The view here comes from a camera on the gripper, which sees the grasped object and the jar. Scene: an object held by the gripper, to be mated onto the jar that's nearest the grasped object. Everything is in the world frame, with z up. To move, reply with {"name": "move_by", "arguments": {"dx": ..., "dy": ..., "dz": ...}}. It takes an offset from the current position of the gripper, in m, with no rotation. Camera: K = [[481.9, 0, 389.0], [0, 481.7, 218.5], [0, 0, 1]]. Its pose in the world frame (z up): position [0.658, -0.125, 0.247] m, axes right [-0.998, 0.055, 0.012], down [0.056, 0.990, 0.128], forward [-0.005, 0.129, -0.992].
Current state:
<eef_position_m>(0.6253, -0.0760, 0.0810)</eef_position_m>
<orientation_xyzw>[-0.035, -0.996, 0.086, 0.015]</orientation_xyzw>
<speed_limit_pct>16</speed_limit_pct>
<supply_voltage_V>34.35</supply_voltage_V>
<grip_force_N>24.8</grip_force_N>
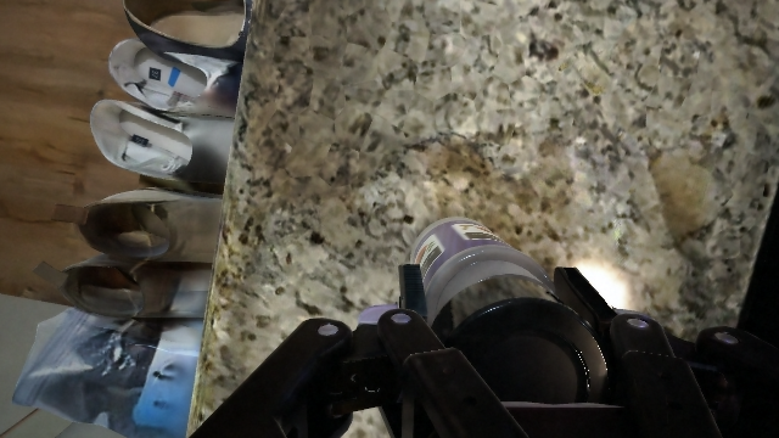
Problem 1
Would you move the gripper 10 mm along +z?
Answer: {"name": "move_by", "arguments": {"dx": 0.0000, "dy": 0.0000, "dz": 0.0100}}
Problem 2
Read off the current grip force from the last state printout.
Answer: 24.8 N
